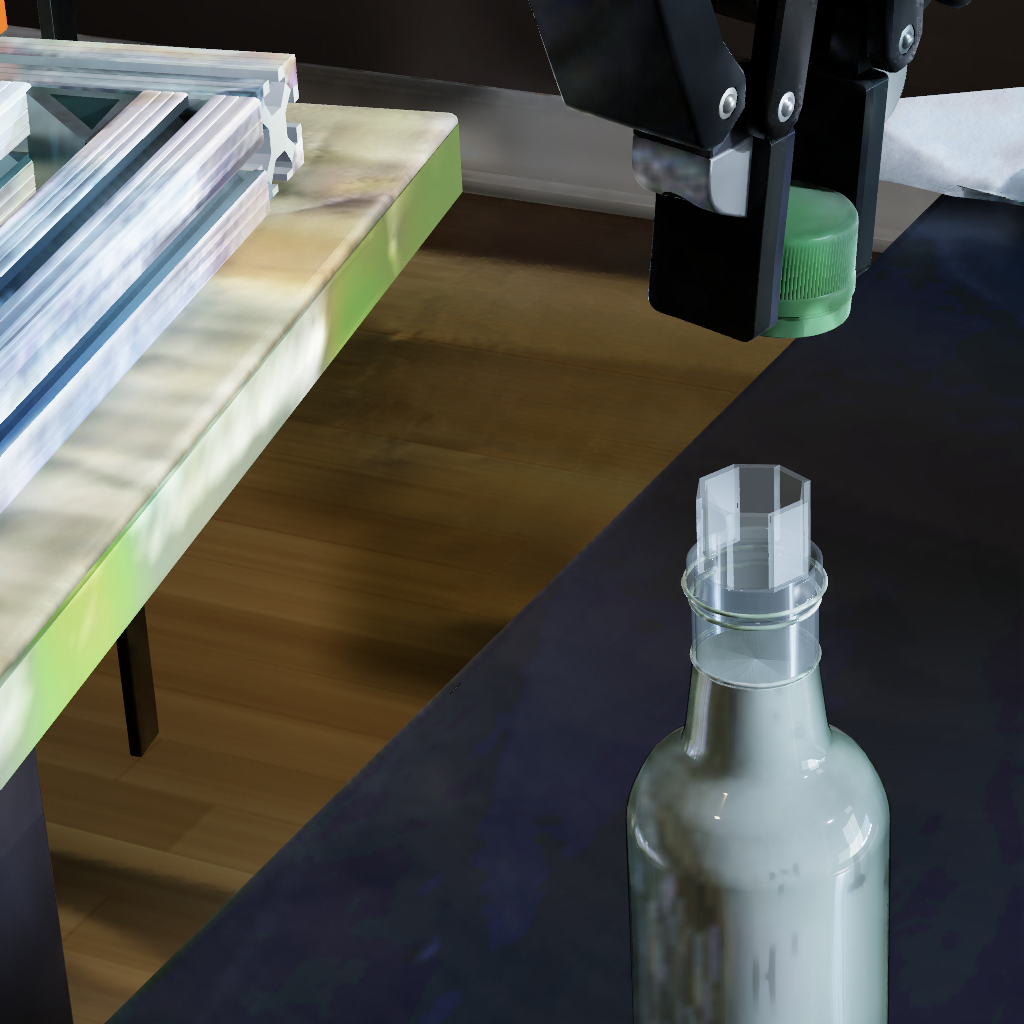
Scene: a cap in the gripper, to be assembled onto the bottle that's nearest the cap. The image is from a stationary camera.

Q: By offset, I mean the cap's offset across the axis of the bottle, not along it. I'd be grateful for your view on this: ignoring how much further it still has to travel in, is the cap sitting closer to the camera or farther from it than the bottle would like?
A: farther

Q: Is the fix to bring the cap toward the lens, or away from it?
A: Toward the lens, 11 mm.

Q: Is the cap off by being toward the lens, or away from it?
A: Away from the lens, 11 mm.

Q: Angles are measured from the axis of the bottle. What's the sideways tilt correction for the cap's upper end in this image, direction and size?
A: Left, 4.3°

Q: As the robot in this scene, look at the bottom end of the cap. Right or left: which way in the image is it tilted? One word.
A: left

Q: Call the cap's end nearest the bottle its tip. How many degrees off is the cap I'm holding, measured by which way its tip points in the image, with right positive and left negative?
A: -4.3°

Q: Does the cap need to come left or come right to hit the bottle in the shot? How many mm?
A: Left, 4 mm

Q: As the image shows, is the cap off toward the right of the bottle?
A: Yes

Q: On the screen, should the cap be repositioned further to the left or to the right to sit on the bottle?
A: It should be repositioned further to the left.

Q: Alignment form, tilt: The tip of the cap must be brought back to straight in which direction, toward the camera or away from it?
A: The tip must be brought back 1.8° toward the camera.
